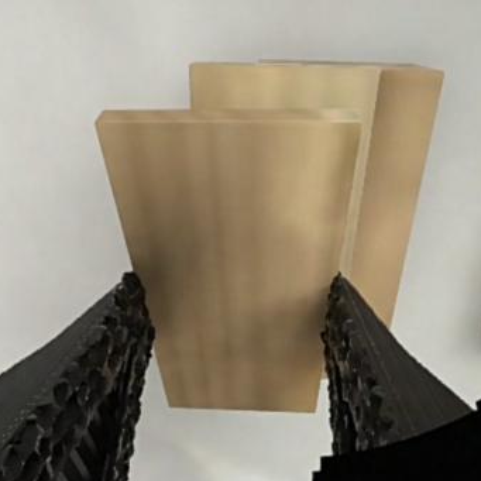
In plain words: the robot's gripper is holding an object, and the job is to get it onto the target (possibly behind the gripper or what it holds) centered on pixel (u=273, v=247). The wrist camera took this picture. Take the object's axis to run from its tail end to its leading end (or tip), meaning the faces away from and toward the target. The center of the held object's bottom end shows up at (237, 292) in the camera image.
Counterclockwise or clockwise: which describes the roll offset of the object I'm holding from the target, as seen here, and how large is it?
Counterclockwise, 2°.
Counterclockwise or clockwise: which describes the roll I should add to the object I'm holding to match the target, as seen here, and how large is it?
Clockwise, 2°.
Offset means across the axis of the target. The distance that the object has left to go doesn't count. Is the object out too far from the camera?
Yes
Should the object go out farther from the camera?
No
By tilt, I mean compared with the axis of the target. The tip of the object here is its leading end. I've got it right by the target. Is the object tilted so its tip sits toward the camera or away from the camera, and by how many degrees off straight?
Tip toward the camera, 15°
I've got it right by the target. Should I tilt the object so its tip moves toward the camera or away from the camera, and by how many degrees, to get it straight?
Tip away from the camera, 15°
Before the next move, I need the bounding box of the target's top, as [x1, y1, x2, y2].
[187, 62, 382, 381]
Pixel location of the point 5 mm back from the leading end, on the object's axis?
(235, 306)
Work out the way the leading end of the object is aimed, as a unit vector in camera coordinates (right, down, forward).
[0.06, -0.66, 0.75]
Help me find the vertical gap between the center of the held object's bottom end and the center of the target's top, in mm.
20 mm
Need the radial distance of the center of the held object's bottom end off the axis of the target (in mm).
10 mm
